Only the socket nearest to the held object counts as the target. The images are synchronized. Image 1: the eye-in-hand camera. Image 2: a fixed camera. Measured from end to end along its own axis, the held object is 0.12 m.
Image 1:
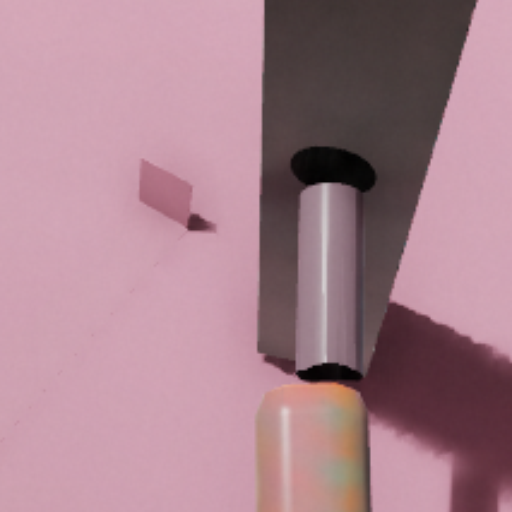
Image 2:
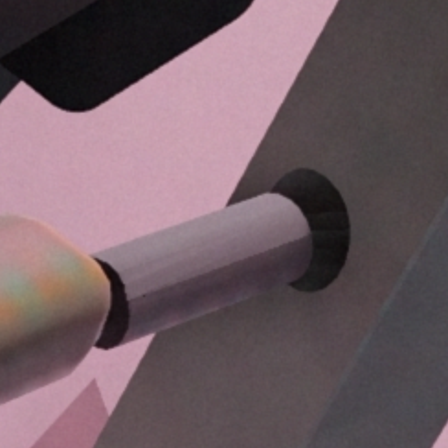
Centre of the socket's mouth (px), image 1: (333, 171)
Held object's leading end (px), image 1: (331, 196)
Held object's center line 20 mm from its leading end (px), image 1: (335, 331)
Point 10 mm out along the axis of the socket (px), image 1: (318, 230)
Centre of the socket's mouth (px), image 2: (305, 230)
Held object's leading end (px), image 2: (278, 237)
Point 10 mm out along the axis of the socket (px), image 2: (230, 233)
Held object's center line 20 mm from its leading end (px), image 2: (144, 292)
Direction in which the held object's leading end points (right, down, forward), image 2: [0.61, -0.28, 0.74]
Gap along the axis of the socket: 4.0 mm
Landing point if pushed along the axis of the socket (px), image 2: (308, 236)
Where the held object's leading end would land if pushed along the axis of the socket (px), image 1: (337, 173)
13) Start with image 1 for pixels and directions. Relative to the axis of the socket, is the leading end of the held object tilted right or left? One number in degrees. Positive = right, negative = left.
-13.4
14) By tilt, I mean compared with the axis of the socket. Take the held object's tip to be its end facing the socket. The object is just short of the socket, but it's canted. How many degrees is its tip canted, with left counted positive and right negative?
+13.4°
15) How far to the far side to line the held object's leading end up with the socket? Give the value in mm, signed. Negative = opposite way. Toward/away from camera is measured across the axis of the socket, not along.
-0.2
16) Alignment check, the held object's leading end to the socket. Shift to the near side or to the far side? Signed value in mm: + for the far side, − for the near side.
-0.2
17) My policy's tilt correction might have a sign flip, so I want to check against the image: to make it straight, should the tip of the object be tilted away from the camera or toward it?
The tip should be tilted away from the camera.
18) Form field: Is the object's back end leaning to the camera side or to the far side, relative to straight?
The back end leans 4.8° to the far side.
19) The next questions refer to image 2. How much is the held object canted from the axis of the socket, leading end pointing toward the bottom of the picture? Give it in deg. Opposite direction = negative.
-12.8
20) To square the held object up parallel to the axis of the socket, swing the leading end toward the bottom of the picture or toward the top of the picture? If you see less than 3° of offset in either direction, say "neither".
Down
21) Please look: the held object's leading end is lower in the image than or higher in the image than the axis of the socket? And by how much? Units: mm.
0.6 mm lower
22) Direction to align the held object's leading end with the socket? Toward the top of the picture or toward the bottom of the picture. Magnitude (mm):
0.6 mm up
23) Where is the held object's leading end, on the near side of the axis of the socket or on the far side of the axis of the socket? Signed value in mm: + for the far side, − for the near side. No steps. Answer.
-0.3
